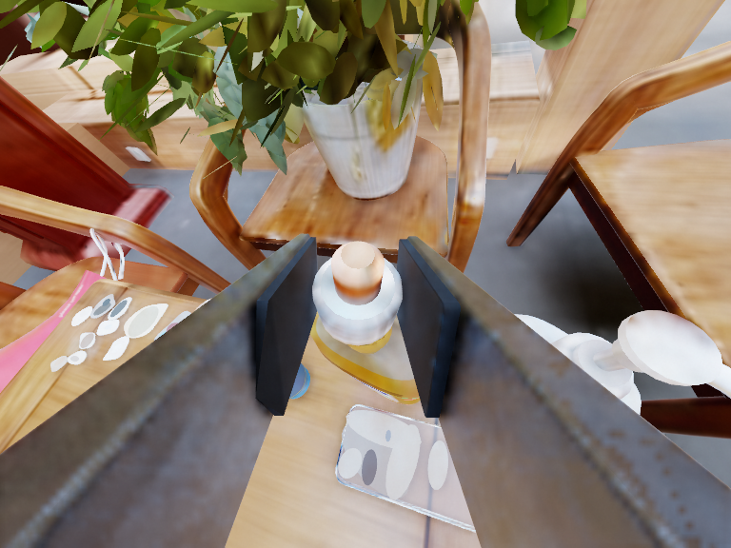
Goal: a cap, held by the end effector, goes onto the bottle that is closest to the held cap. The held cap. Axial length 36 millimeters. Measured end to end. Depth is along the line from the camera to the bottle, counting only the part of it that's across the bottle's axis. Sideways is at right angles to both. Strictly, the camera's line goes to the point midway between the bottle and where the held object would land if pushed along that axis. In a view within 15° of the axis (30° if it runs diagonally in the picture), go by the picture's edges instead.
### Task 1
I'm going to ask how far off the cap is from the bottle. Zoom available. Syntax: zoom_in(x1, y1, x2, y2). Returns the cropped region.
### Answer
zoom_in(290, 220, 430, 360)
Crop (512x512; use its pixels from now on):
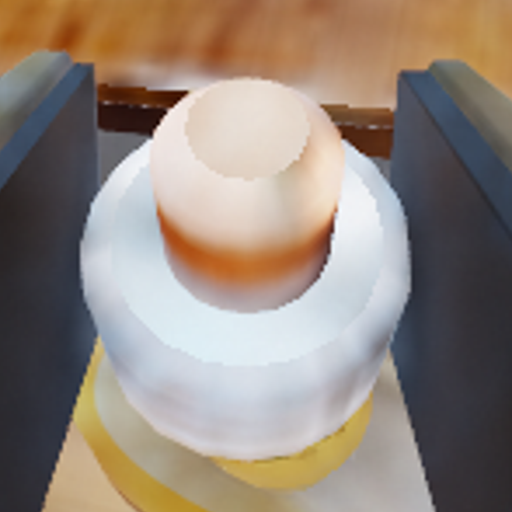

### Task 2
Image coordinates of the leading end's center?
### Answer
(247, 318)

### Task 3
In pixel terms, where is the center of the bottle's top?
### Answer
(265, 360)

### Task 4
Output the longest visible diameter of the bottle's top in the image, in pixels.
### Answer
200

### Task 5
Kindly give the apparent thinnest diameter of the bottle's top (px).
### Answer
186

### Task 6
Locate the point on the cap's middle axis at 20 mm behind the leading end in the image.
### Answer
(247, 231)

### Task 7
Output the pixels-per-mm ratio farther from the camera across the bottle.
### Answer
7.6

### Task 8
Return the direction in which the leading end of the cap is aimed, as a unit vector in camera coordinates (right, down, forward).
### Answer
[-0.03, 0.51, 0.86]

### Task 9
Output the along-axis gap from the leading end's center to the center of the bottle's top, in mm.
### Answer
15

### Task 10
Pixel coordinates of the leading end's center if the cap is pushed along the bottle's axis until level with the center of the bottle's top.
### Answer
(268, 362)

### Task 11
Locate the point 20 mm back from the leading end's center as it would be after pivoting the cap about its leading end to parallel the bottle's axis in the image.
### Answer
(208, 236)

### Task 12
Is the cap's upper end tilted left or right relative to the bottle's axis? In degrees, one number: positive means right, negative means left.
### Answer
9.8

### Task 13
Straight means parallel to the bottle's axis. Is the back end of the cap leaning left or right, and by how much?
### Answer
Right, 9.8°

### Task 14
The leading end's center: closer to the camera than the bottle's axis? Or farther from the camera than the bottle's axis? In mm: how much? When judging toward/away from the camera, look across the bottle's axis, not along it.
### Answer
0 mm
